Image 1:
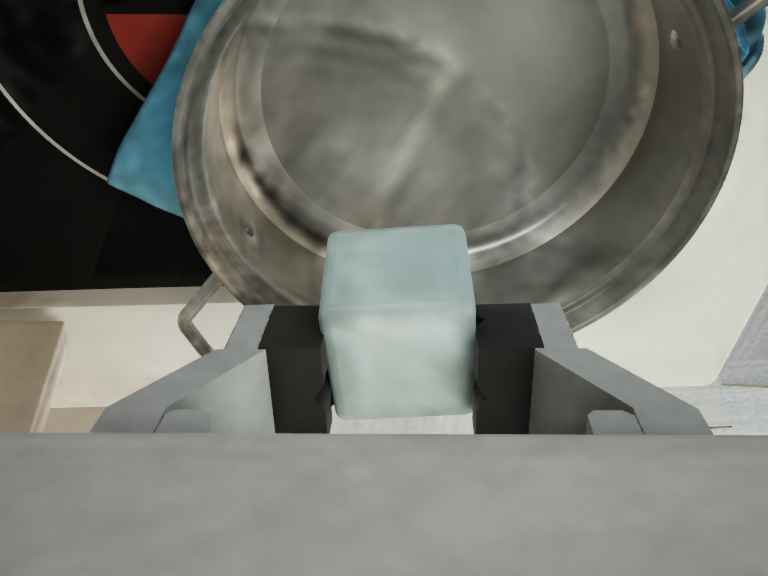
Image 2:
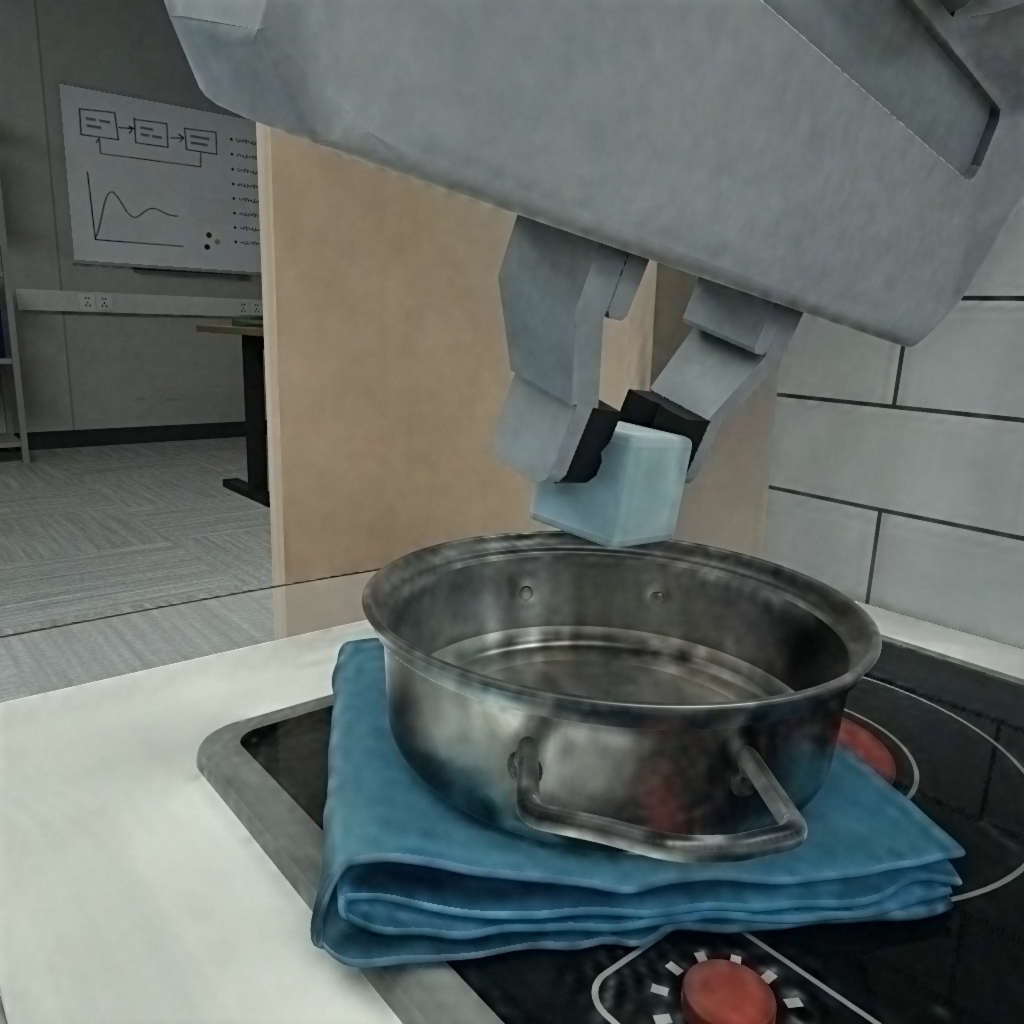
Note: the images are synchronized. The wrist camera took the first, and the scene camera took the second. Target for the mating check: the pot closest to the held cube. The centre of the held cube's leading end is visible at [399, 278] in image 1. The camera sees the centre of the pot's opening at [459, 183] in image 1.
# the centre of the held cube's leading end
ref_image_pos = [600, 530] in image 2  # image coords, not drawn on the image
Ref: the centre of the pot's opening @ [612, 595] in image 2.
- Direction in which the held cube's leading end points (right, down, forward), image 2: [-0.16, 0.96, 0.22]
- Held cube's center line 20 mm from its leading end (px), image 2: [616, 442]
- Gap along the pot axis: 0.9 cm
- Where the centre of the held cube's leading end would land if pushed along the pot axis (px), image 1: [395, 247]
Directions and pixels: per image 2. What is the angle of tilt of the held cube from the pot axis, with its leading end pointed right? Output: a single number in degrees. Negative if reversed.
-7
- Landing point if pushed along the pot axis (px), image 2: [598, 568]
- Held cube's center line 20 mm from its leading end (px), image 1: [401, 355]
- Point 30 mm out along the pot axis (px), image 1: [491, 299]
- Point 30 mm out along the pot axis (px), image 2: [622, 449]
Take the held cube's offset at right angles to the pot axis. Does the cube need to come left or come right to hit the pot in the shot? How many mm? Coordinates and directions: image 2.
Right, 3 mm
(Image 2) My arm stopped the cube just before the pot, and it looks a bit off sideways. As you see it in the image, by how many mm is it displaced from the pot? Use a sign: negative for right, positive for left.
+3 mm
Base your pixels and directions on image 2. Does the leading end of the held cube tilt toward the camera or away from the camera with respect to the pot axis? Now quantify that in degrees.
Toward, 1 deg
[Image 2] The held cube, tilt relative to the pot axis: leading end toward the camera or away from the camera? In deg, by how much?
Toward, 1 deg
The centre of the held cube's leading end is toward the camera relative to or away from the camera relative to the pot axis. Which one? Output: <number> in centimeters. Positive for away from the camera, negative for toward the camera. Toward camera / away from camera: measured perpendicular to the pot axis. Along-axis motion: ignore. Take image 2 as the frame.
1.8
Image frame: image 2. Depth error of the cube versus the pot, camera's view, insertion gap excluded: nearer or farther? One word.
farther
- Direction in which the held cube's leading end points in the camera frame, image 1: [0.01, -0.63, 0.78]
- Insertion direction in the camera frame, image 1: [-0.09, -0.69, 0.72]
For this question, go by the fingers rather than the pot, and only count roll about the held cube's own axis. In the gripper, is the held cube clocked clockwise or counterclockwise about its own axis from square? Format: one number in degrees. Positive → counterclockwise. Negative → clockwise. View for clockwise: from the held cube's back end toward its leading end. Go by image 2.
3
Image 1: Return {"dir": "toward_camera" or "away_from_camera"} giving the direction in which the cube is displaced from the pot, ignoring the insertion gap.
{"dir": "away_from_camera"}
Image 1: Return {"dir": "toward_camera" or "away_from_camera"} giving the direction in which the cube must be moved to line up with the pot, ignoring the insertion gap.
{"dir": "toward_camera"}
